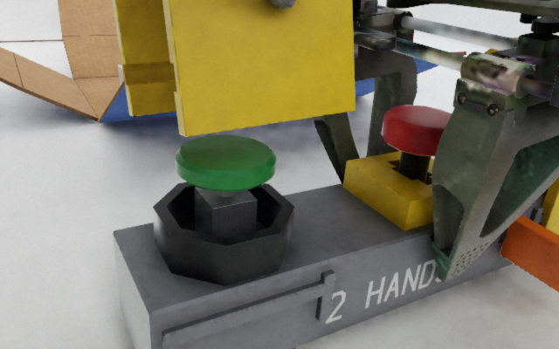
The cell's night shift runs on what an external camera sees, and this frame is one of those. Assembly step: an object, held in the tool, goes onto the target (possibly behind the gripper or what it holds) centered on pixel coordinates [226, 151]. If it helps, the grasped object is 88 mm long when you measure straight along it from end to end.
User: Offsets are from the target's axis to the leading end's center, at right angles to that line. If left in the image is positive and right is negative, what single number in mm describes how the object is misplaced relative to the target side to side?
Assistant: -2 mm

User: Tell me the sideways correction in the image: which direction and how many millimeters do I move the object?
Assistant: Left, 2 mm

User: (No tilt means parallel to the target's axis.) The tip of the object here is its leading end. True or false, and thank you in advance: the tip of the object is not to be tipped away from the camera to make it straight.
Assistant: False

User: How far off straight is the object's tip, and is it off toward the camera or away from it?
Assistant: 11°, toward the camera

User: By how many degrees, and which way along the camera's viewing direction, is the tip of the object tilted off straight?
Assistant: 11° toward the camera

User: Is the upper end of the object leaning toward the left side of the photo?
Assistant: Yes

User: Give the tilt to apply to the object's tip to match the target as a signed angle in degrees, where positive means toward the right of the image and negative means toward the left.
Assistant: -7°

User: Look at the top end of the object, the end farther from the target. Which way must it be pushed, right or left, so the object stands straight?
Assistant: Right
